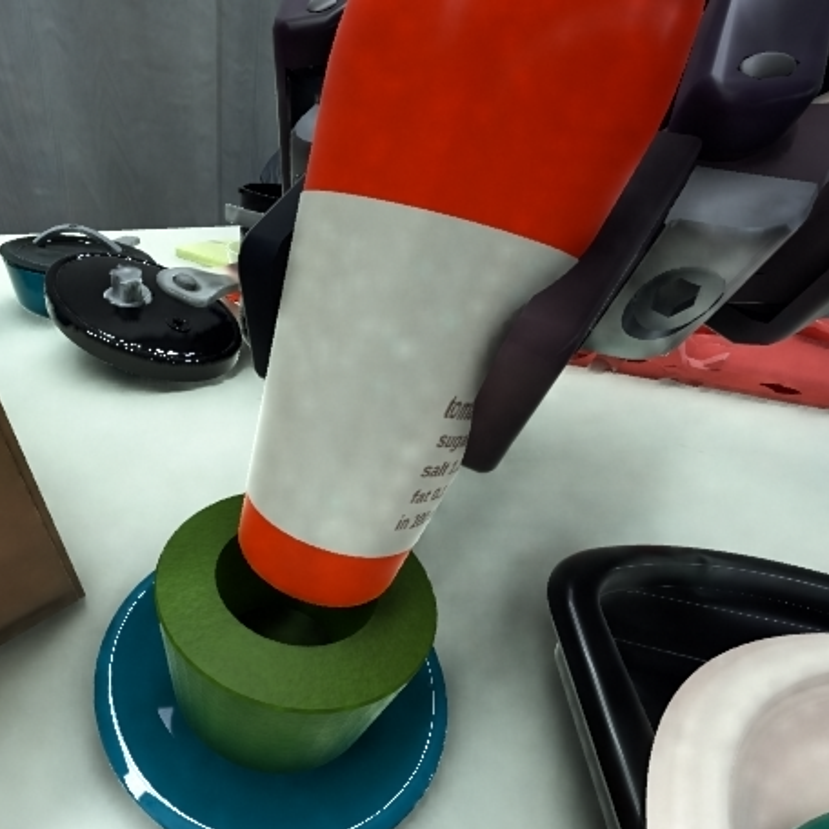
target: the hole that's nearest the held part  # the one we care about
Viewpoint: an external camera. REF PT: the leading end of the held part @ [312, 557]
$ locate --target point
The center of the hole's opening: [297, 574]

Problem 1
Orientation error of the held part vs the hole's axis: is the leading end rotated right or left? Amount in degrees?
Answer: Left, 4 deg
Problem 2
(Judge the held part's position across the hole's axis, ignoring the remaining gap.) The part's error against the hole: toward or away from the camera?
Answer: Away
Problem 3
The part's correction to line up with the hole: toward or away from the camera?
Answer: Toward
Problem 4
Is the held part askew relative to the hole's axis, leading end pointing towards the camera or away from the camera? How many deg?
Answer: Towards, 9 deg
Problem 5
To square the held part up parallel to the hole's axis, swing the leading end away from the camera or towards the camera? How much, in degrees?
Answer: Away, 9 deg
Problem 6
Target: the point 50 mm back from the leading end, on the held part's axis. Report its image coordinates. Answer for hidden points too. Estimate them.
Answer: [422, 261]
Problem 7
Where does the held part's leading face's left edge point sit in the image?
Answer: [242, 535]
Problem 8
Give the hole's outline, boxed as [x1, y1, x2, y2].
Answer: [215, 519, 378, 646]
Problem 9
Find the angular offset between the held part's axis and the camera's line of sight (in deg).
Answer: 54 deg
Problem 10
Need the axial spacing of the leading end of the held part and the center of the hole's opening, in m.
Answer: 0.003 m
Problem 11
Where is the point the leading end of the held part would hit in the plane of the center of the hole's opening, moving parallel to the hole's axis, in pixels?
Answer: [309, 566]
